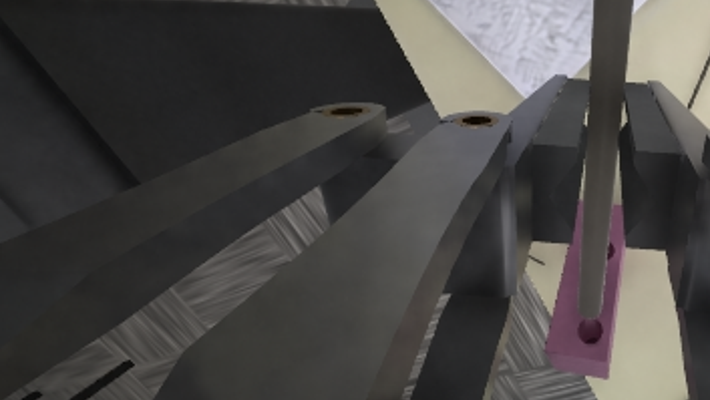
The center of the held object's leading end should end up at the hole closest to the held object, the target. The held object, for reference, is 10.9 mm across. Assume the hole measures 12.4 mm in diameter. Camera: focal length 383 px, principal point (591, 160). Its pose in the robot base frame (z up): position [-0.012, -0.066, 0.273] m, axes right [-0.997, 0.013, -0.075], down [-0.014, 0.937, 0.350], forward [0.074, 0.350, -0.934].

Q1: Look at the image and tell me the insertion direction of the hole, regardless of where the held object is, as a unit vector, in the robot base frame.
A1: [0.00, 0.86, -0.52]
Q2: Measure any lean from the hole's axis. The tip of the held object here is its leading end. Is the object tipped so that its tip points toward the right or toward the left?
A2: Its tip points toward the left.
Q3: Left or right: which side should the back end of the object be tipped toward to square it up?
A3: Left
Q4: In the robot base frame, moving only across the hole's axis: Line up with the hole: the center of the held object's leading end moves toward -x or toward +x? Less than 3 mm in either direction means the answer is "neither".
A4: neither
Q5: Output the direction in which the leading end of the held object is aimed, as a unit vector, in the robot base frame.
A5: [0.08, 0.98, -0.18]
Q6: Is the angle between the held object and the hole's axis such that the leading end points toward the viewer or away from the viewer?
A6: toward
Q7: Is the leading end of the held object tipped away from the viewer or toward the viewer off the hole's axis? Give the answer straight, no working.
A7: toward
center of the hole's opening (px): (590, 330)
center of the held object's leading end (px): (589, 310)
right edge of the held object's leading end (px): (601, 308)
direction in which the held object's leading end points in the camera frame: [-0.05, 0.85, 0.52]
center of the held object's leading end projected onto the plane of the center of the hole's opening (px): (592, 325)
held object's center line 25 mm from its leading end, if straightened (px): (586, 290)
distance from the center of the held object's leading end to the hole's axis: 2.7 mm
